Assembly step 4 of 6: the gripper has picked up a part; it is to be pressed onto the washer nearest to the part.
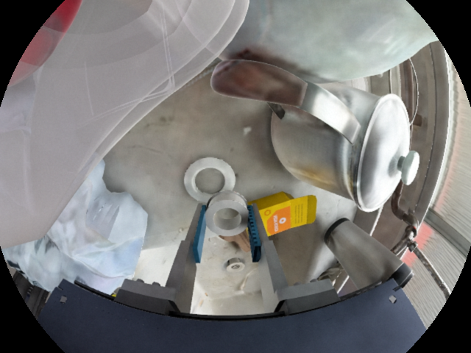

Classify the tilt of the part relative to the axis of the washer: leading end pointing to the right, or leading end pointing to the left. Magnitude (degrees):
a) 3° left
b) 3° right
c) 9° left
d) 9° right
d

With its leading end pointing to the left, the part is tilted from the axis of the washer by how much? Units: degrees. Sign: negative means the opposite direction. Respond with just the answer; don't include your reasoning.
-9

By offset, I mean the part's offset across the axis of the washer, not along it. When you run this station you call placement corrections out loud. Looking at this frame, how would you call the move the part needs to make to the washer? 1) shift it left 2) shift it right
1

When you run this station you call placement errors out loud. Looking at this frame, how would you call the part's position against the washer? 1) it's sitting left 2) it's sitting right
2

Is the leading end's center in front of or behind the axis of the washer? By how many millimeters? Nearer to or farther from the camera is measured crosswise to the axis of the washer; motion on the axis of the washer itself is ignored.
behind, 13.9 mm

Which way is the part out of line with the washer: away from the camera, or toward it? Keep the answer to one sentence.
It is out of line away from the camera.

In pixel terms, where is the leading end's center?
(227, 209)

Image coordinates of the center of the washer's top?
(209, 181)

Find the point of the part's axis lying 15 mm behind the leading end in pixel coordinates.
(227, 219)

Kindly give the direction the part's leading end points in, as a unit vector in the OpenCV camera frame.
[-0.03, -0.38, 0.92]

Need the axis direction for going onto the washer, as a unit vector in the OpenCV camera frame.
[-0.20, -0.40, 0.90]

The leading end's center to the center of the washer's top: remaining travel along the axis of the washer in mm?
33.1 mm

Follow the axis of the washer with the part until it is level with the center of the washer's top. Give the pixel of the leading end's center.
(222, 191)
